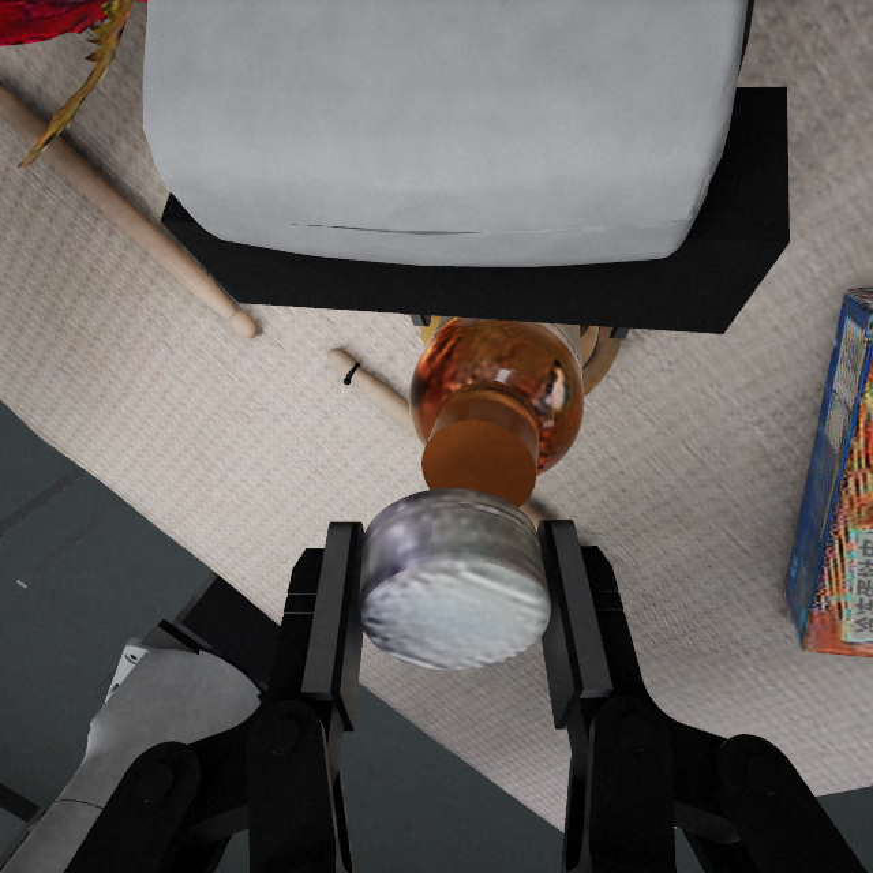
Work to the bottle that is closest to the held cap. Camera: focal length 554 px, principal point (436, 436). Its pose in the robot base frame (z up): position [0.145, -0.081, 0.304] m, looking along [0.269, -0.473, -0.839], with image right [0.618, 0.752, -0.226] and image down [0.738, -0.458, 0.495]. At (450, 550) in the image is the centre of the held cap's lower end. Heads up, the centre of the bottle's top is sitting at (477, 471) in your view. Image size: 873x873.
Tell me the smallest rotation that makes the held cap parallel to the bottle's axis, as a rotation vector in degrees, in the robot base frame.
[5, -15, 0]
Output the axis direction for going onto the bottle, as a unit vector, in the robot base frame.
[0.00, 0.00, -1.00]
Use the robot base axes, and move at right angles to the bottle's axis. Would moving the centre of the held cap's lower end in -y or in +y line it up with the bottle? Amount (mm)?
-y, 2.2 mm
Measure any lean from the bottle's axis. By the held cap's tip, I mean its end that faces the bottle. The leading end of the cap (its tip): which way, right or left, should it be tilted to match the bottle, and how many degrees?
Right, 15°
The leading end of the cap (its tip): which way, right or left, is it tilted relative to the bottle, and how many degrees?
Left, 15°
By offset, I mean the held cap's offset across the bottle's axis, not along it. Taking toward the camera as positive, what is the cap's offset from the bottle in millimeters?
3.4 mm
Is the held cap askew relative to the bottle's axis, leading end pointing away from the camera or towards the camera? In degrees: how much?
Towards, 5°
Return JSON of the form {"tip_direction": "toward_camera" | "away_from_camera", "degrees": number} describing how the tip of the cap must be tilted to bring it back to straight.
{"tip_direction": "away_from_camera", "degrees": 5}
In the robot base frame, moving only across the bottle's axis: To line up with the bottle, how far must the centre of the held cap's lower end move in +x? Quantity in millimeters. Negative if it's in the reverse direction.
2.7
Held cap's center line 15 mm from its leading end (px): (452, 606)
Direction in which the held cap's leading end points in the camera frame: [-0.01, -0.62, 0.78]
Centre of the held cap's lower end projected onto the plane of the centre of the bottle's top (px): (477, 461)
